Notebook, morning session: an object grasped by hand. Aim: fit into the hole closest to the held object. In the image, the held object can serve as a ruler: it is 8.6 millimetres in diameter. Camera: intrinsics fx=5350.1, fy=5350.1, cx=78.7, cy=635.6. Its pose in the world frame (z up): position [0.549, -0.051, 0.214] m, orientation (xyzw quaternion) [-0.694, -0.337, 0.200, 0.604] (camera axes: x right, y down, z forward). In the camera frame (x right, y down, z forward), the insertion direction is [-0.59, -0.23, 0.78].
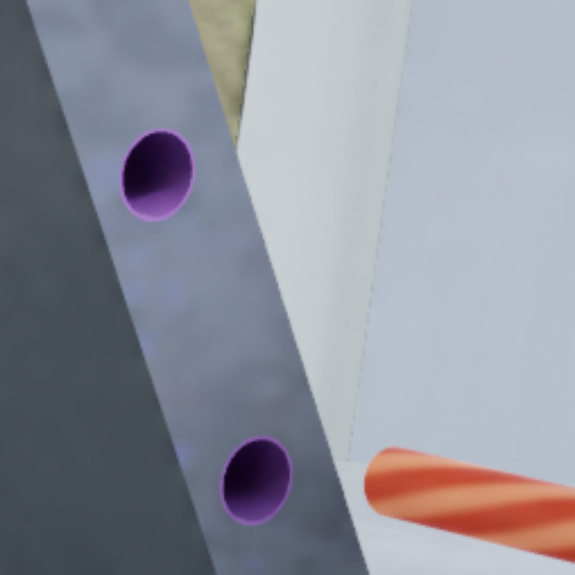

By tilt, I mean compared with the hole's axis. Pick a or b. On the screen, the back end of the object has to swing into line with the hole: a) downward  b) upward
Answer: a

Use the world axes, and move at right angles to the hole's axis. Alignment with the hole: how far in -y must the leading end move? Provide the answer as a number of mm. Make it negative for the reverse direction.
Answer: +1.1

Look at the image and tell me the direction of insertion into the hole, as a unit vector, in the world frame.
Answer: [-0.99, 0.14, 0.00]

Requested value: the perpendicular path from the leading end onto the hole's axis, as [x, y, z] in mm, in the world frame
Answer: [-0.2, -1.1, -5.1]

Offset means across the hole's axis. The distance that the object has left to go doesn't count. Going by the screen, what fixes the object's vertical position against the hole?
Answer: Bring it lower
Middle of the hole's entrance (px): (256, 480)
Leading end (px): (389, 480)
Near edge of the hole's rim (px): (225, 470)
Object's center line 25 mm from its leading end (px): (524, 513)
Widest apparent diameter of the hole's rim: 84 px
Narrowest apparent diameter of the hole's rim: 64 px
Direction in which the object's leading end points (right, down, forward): [-0.59, -0.18, 0.78]
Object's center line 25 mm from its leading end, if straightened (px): (523, 524)
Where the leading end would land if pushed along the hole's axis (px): (269, 441)
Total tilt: 3 degrees
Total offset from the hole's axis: 5.2 mm
